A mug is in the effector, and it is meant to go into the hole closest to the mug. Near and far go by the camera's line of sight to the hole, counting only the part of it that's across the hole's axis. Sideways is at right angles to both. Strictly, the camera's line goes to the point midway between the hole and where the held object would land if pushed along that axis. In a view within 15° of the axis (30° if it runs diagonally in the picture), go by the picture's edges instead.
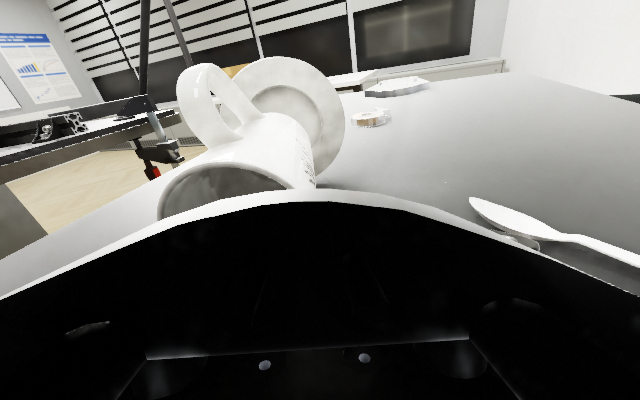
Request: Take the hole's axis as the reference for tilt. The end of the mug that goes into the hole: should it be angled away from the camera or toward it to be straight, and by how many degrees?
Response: Away from the camera, 4°
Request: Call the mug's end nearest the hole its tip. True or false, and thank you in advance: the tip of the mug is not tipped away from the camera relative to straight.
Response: True
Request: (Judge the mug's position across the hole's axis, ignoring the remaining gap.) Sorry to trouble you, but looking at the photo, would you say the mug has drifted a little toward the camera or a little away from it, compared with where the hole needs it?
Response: away
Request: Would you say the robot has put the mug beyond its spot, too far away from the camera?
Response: Yes
